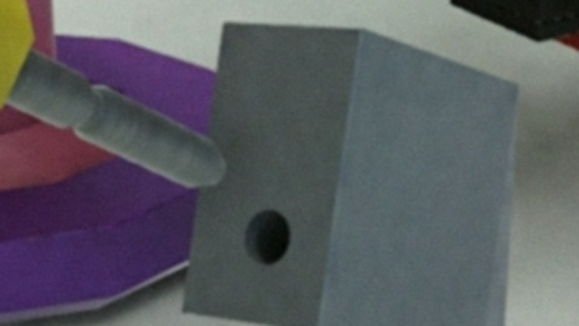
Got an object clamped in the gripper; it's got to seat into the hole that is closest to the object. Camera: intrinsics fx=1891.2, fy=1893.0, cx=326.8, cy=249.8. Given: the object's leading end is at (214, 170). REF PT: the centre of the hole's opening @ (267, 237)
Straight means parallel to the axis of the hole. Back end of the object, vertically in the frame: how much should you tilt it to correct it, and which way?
8°, down
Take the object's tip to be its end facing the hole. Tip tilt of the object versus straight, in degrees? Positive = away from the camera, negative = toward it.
+4°
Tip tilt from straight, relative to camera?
4° away from the camera.
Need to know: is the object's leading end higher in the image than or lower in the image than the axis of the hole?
Higher
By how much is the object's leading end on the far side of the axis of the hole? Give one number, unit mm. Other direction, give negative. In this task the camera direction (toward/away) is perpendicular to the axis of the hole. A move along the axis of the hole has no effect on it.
-3.6
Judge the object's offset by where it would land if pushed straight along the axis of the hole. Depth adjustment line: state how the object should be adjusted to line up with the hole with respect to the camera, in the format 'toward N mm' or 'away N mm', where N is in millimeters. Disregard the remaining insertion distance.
away 3.6 mm
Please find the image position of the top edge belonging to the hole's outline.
(272, 210)
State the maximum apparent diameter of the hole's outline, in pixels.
56
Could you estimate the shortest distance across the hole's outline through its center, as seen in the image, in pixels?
45
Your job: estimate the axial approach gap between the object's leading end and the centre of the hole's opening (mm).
17.9
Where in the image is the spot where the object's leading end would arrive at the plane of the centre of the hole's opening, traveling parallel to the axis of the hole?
(300, 189)
